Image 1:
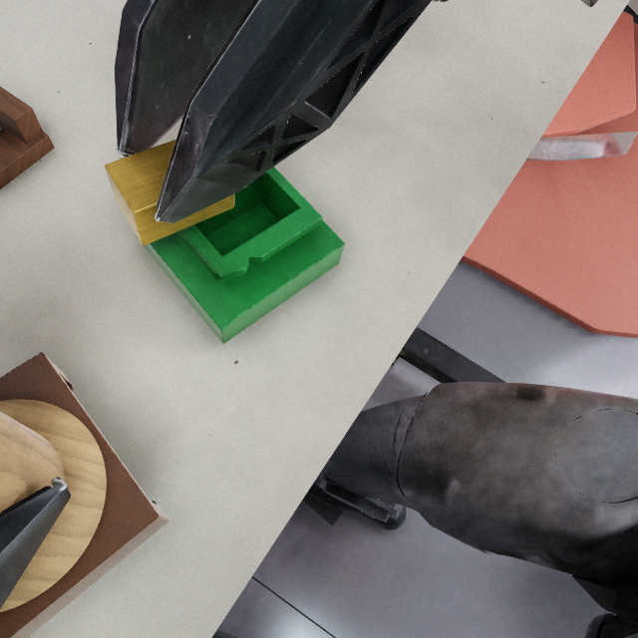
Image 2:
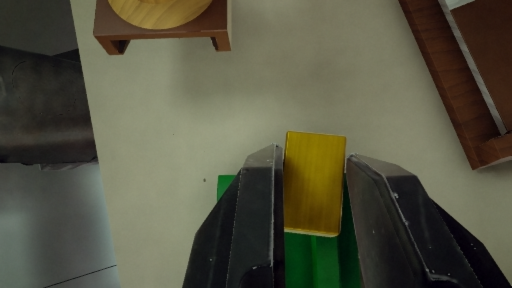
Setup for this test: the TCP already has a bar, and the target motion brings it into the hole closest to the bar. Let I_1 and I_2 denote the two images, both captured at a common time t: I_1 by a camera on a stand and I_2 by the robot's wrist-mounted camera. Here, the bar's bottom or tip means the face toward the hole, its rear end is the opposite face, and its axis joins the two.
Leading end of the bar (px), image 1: [176, 204]
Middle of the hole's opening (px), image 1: [243, 210]
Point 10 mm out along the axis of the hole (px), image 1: [243, 187]
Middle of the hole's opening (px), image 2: [287, 247]
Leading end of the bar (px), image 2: [309, 188]
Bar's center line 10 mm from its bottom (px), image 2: [311, 183]
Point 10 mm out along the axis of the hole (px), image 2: [287, 246]
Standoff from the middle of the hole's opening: 8.1 mm
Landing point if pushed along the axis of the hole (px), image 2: [307, 192]
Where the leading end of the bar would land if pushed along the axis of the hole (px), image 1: [180, 222]

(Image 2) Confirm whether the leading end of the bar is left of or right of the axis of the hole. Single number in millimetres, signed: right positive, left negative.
6.6

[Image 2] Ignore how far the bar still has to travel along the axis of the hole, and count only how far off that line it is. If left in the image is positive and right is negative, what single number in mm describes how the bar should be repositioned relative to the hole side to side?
+6.6 mm

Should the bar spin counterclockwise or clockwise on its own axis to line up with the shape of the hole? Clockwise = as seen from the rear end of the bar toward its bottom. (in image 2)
Counterclockwise

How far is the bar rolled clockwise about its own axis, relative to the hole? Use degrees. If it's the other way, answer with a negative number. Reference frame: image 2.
8

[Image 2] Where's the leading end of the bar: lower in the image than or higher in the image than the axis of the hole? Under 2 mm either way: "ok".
Higher

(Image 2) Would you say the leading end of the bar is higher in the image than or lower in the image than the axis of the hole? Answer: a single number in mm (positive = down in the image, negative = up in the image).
-16.4

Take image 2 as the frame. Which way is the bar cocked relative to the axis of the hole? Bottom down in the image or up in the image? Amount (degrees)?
Up, 1°
